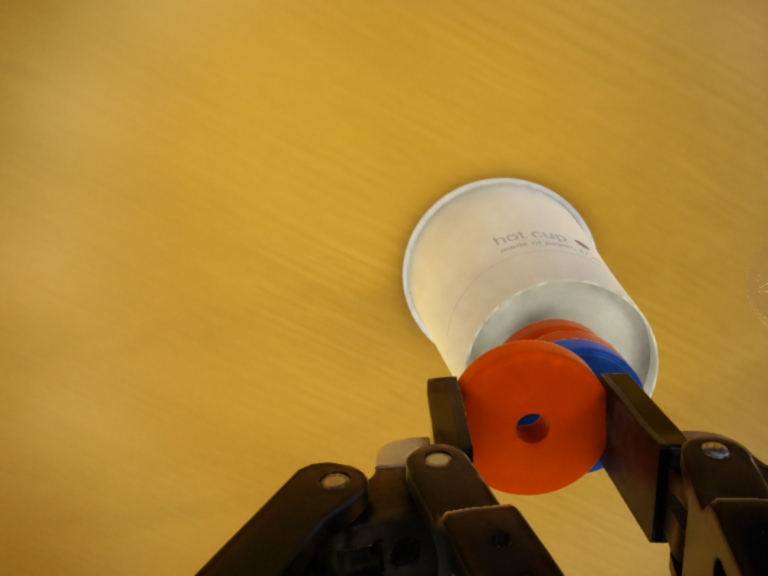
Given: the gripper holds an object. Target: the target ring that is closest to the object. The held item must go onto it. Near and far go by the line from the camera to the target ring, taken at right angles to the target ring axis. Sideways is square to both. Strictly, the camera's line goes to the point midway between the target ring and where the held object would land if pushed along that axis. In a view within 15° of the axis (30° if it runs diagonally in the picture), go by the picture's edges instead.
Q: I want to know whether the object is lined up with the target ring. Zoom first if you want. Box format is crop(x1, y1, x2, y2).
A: crop(308, 116, 768, 576)
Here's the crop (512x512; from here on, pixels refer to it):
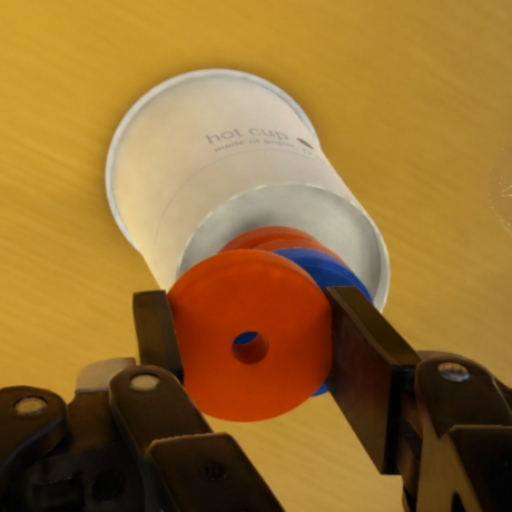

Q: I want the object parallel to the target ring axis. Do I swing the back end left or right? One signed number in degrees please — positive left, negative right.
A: -1

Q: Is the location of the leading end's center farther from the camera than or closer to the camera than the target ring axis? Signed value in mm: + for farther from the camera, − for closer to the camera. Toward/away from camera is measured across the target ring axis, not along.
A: -15.4

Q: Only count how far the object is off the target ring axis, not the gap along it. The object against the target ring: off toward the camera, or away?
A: toward the camera

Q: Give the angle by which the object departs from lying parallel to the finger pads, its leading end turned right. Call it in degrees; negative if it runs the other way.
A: 0

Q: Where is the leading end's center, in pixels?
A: (240, 326)

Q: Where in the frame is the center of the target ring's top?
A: (300, 333)

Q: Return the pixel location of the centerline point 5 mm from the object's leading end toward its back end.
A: (245, 337)

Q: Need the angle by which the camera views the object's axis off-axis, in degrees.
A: 29

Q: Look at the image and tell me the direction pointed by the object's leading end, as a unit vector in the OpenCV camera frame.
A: [0.00, -0.30, 0.96]

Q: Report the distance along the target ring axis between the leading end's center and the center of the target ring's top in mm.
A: 11.7 mm

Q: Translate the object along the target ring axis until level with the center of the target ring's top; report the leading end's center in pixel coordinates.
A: (230, 303)
